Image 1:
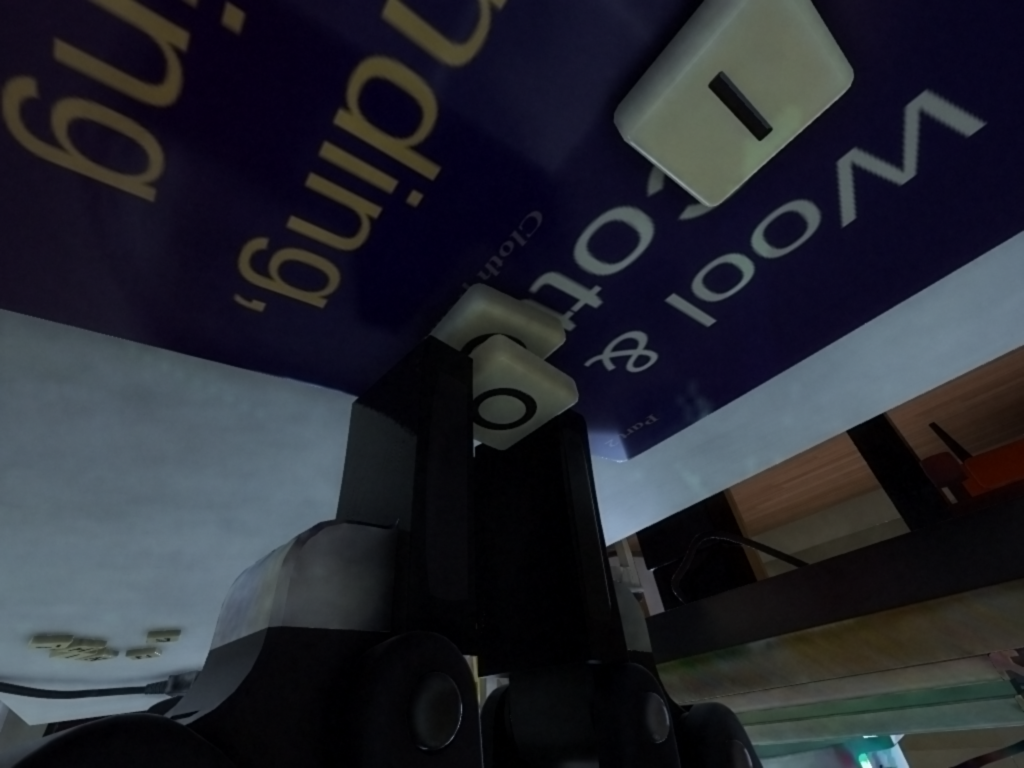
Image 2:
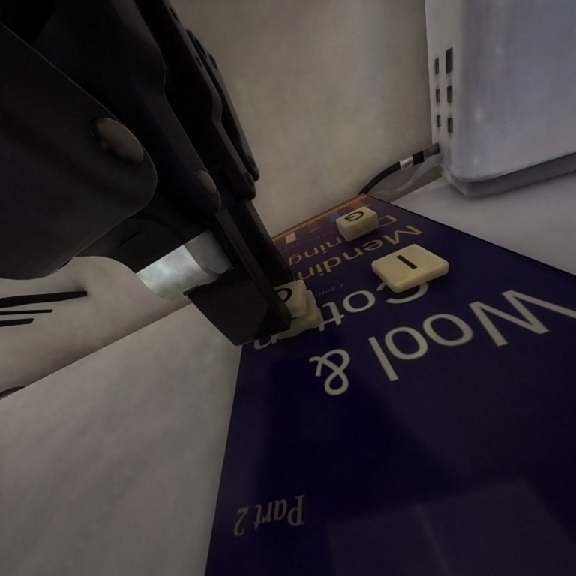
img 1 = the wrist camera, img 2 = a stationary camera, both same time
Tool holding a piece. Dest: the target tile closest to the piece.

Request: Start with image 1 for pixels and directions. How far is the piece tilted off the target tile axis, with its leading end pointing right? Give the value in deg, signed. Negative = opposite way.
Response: 1
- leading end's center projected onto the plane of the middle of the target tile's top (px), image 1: [494, 364]

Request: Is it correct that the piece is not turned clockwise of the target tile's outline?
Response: No

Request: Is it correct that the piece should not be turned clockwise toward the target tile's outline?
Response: Yes
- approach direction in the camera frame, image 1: [-0.16, -0.81, 0.56]

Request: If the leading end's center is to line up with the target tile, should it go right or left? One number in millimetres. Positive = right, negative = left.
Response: -0.1
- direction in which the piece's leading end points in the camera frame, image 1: [-0.13, -0.75, 0.64]
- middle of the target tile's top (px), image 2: [292, 309]
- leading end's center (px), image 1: [499, 389]
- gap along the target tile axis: 5.2 mm
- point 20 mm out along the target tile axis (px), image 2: [270, 272]
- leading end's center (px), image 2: [283, 305]
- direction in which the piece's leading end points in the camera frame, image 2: [0.37, 0.80, 0.46]
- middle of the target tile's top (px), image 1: [492, 355]
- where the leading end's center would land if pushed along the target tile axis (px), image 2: [289, 313]

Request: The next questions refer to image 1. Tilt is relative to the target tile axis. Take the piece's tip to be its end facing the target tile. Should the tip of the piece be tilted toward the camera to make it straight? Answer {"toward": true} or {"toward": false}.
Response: {"toward": true}

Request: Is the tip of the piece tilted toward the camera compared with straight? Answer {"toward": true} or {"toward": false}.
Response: {"toward": false}
